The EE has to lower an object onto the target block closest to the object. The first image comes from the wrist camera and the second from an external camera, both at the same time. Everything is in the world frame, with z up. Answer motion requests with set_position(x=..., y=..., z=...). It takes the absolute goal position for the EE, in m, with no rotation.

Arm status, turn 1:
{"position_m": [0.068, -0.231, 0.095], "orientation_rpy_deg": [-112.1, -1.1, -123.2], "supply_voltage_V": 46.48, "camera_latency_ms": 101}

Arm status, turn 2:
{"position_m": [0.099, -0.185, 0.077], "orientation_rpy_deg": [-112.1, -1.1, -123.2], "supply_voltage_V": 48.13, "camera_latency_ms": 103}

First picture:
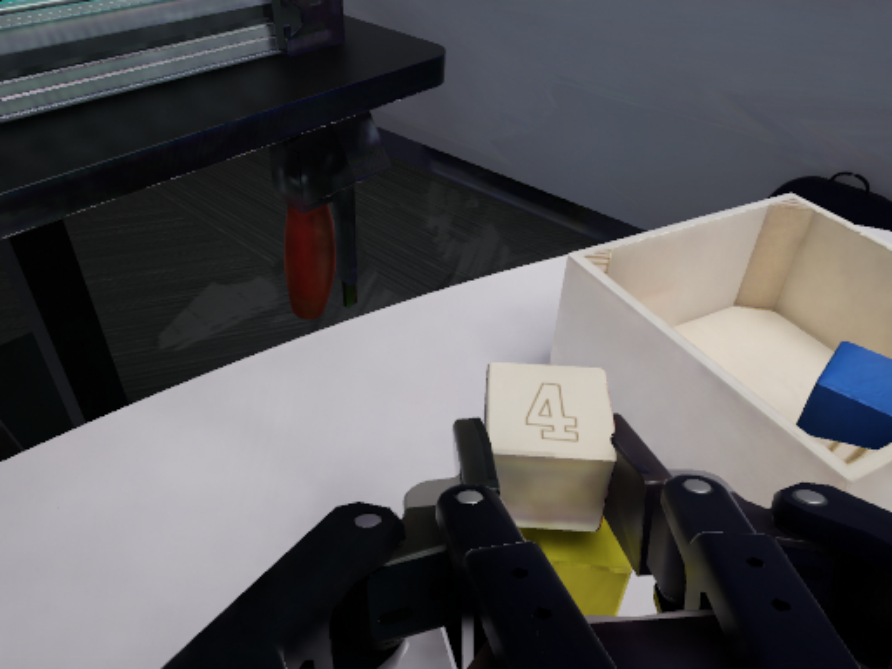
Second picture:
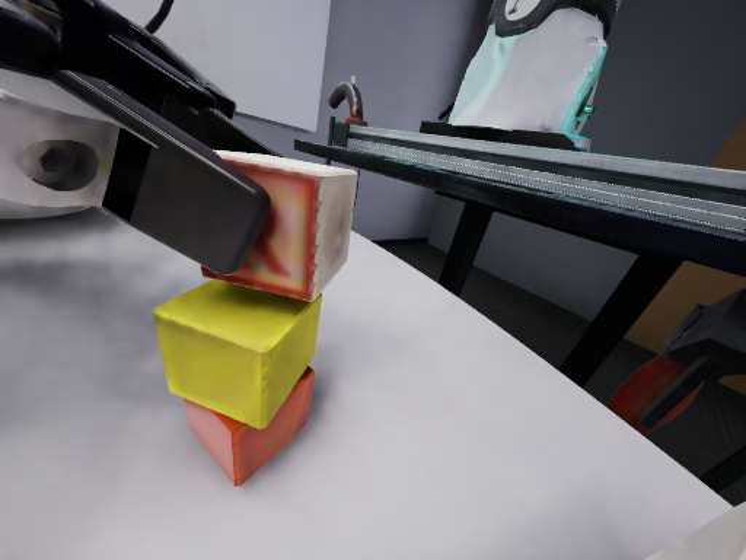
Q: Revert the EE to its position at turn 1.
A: set_position(x=0.068, y=-0.231, z=0.095)

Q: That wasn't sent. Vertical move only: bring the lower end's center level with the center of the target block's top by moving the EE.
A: set_position(x=0.099, y=-0.185, z=0.070)
